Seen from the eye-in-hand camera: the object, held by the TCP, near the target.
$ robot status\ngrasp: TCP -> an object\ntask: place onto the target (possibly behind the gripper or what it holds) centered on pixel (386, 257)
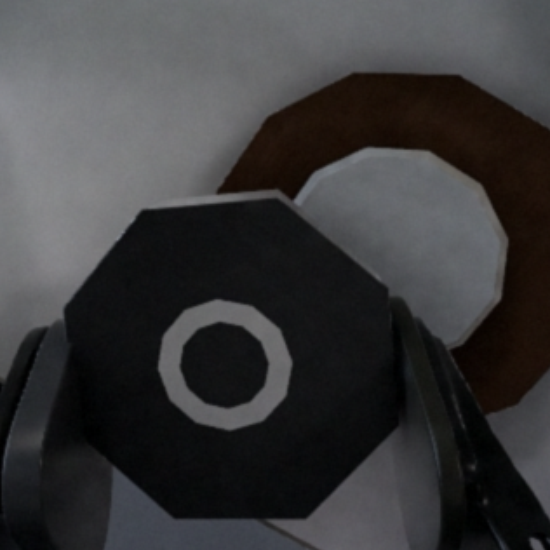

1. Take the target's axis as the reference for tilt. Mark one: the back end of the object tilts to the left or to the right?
right

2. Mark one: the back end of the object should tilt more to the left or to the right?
left

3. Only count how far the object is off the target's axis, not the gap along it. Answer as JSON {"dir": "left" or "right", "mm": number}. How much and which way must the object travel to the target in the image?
{"dir": "right", "mm": 32.7}

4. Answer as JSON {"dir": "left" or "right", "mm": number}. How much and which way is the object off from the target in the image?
{"dir": "left", "mm": 32.7}

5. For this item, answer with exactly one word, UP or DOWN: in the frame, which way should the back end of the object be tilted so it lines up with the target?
UP

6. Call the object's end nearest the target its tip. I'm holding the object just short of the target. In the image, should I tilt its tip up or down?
Down

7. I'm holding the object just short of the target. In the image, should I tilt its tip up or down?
Down

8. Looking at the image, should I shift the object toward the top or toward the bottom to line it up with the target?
Shift it toward the top of the image.

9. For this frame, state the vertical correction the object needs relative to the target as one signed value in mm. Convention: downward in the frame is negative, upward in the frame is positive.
+15.8 mm

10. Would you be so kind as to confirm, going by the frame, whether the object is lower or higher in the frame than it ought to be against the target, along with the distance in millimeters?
Lower, 15.8 mm
